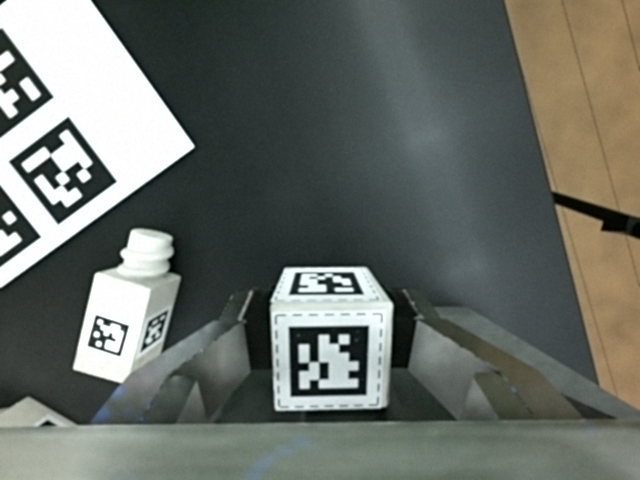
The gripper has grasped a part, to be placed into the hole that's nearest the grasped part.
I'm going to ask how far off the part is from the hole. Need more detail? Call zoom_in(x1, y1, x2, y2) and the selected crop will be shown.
zoom_in(160, 130, 510, 480)
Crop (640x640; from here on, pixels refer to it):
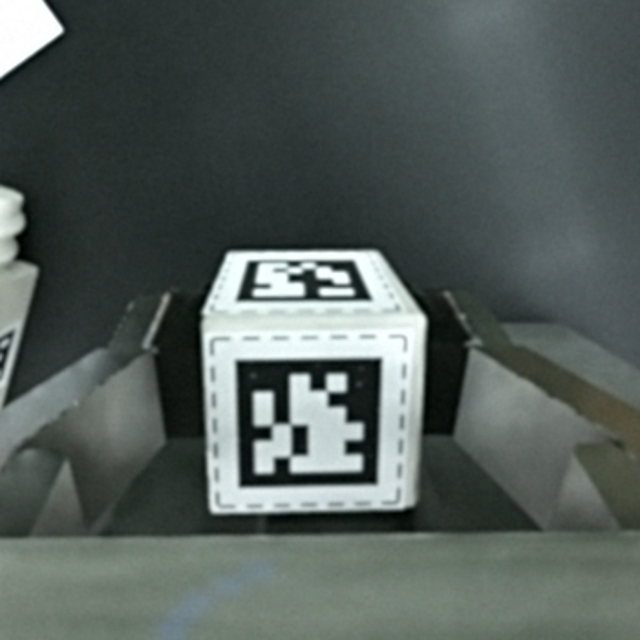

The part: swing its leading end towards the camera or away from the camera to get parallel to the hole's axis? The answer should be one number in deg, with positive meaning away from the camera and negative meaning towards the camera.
-5

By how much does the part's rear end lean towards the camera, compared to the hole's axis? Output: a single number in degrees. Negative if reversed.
+5

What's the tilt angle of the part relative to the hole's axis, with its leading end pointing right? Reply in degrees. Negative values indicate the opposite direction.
-1

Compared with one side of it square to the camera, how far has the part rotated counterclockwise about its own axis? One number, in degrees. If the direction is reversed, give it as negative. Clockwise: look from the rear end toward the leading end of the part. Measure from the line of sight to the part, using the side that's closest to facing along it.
+3

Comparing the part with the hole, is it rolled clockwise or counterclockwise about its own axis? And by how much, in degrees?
1° counterclockwise

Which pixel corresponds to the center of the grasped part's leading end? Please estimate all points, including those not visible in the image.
[307, 440]

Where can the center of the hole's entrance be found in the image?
[349, 499]

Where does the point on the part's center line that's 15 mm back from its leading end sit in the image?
[307, 361]

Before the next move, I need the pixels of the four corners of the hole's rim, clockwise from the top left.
[264, 444], [413, 442], [475, 582], [251, 585]

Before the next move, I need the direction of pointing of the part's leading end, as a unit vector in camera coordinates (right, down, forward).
[0.00, 0.98, 0.18]

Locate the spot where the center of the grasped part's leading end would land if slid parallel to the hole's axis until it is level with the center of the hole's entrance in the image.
[307, 499]

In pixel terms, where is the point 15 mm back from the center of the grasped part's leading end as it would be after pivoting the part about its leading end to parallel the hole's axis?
[307, 357]

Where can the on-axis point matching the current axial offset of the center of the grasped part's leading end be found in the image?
[349, 441]
